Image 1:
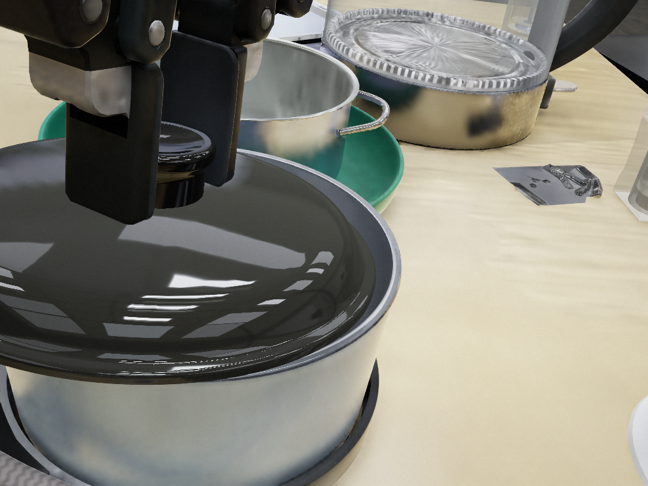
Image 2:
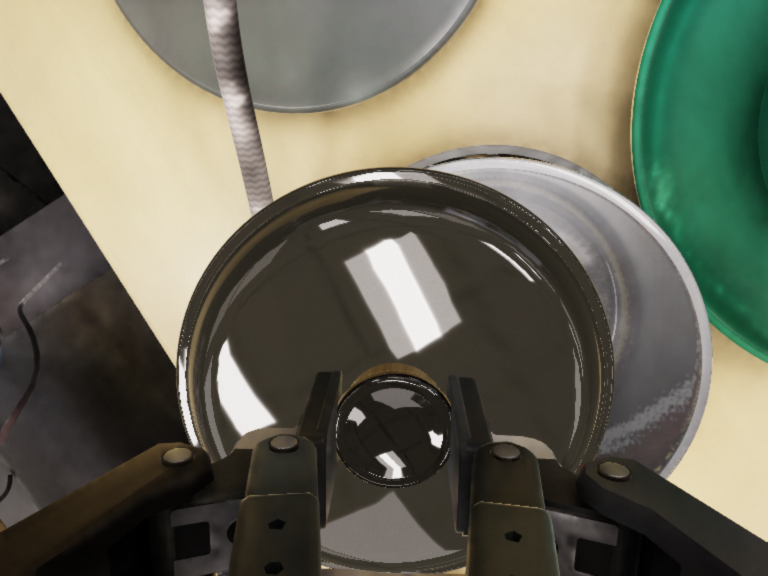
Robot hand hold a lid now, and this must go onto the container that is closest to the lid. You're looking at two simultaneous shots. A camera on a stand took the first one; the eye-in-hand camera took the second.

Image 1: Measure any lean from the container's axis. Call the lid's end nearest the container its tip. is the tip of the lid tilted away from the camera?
no
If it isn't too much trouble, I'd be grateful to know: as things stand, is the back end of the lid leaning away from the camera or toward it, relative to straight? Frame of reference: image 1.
Away
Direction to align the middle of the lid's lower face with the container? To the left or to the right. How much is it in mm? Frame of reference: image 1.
Right, 15 mm
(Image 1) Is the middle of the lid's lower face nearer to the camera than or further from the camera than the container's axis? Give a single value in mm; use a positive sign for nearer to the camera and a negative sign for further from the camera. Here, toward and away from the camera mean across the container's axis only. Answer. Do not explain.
22
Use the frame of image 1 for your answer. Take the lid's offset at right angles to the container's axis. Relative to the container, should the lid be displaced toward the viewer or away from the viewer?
Away from the viewer
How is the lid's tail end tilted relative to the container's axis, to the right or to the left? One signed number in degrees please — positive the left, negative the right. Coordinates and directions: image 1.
-4
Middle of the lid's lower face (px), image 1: (149, 239)
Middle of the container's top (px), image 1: (201, 234)
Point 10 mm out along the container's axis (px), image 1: (202, 205)
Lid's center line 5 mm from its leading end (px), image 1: (150, 222)
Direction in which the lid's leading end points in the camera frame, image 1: [-0.16, 0.89, 0.43]
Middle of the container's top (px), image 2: (487, 372)
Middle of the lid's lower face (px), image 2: (394, 387)
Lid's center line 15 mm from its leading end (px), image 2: (394, 409)
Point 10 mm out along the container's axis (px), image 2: (487, 386)
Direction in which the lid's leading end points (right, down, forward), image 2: [0.02, -0.24, 0.97]
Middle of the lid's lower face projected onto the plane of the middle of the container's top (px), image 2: (399, 370)
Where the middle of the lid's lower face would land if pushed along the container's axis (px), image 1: (149, 276)
